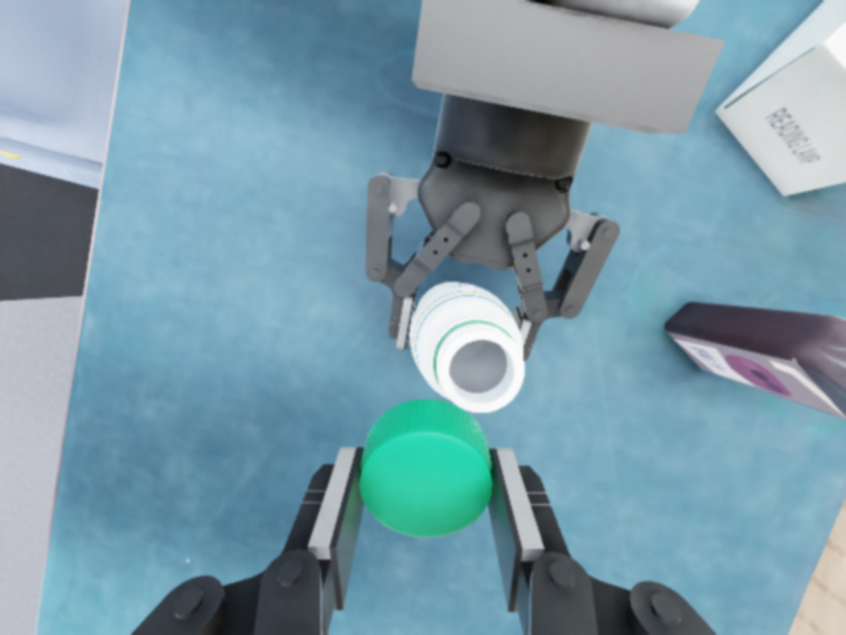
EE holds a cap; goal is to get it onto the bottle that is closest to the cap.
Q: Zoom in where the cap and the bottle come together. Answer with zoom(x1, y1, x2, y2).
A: zoom(260, 280, 590, 610)
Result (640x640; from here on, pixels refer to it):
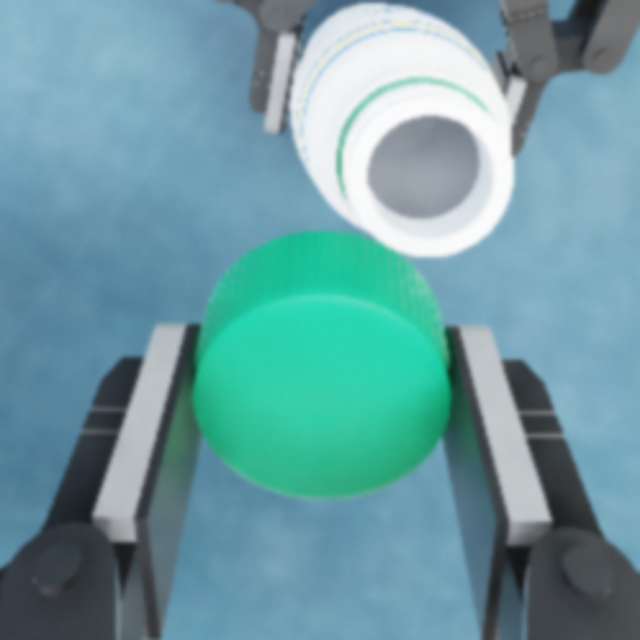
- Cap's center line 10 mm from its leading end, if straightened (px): (322, 361)
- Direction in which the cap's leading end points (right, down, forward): [0.02, -0.33, 0.94]
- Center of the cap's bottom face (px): (322, 332)
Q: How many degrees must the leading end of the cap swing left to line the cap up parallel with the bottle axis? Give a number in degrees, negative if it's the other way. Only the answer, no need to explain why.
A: 3
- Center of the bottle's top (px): (430, 178)
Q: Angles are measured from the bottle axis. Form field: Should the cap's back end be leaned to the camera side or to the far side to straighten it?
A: The back end should be leaned 13° to the camera side.
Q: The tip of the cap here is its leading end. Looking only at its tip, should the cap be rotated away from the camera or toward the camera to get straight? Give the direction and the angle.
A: Away from the camera, 13°
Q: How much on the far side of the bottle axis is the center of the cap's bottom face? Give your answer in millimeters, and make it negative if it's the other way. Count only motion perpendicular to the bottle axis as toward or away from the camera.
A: 17
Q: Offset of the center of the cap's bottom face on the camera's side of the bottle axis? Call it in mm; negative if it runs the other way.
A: -17
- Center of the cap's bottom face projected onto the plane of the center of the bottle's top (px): (322, 280)
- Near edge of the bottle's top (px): (413, 96)
